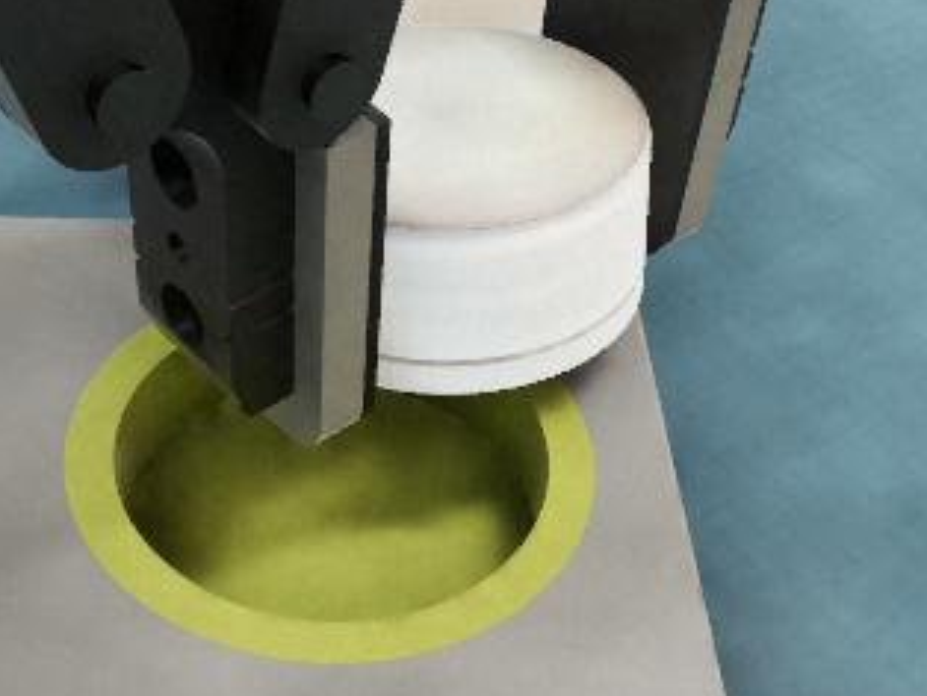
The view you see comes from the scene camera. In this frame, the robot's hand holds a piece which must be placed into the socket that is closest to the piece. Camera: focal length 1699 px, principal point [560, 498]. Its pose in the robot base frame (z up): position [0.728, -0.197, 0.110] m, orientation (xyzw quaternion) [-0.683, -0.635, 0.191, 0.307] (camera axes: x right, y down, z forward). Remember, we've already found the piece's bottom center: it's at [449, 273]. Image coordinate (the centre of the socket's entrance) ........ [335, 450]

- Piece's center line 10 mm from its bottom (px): [447, 191]
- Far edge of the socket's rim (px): [350, 305]
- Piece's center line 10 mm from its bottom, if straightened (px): [456, 197]
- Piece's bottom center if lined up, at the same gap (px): [336, 428]
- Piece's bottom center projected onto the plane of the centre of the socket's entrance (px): [446, 294]

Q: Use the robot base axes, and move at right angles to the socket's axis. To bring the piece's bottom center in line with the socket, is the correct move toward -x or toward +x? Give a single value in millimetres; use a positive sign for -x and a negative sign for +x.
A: -22.7

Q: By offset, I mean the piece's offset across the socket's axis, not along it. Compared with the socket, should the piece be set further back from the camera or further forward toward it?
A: Further forward

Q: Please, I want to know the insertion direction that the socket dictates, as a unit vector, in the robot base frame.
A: [0.00, 0.00, -1.00]

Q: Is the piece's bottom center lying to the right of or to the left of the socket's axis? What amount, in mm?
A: 9.9 mm right

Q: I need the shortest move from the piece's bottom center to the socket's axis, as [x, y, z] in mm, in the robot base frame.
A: [22.7, -12.5, 0.0]

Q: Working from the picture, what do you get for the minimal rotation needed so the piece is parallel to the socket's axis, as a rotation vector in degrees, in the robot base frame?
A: [-5, 6, 0]

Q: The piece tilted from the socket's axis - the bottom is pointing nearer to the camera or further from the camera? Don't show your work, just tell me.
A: Nearer

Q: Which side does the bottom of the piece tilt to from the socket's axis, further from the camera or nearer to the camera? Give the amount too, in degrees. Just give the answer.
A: 6° nearer
